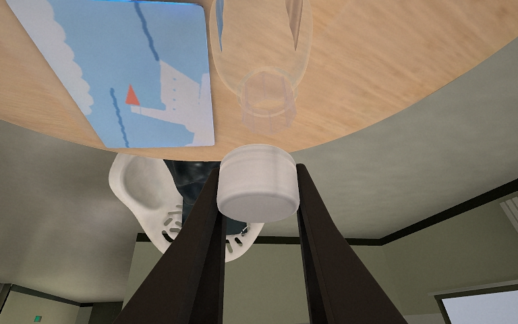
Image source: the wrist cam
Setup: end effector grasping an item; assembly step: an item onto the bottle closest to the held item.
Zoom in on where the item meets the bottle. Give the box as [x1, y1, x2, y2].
[190, 60, 390, 260]
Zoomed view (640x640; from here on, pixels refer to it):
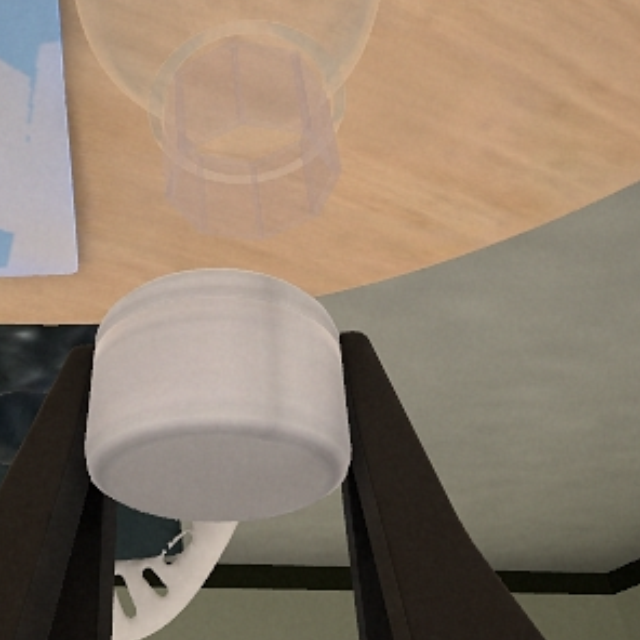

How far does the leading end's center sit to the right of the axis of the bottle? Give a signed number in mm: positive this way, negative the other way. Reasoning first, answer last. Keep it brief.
Leading end at (217, 331), bottle at (252, 184)
Gap along the axis ≈ 25.2 mm
Pushed straight on, it lands at (207, 193)
Its miss has a component of 45.0 px left
Scale that way ≈ 6.55 px/mm
Offset = 45.0 / 6.55 = 6.9 mm
Answer: -6.9

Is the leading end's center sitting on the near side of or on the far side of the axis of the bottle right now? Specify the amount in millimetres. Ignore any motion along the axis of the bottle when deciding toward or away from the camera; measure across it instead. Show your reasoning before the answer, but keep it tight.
Leading end at (217, 331), bottle at (252, 184)
Gap along the axis ≈ 25.2 mm
Pushed straight on, it lands at (207, 193)
Its miss has a component of 4.8 px to the far side
Scale that way ≈ 4.51 px/mm
Offset = 4.8 / 4.51 = 1.1 mm
Answer: 1.1 mm to the far side

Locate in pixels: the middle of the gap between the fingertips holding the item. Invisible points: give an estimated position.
(220, 360)

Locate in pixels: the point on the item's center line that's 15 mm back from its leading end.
(217, 432)

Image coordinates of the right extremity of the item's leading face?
(333, 327)

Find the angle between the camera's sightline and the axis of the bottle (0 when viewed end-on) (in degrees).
47

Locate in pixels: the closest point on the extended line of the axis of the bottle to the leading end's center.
(267, 323)

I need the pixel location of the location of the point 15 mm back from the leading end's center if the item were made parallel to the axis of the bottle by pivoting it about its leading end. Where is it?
(224, 432)

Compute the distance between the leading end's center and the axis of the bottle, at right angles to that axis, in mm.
7.0
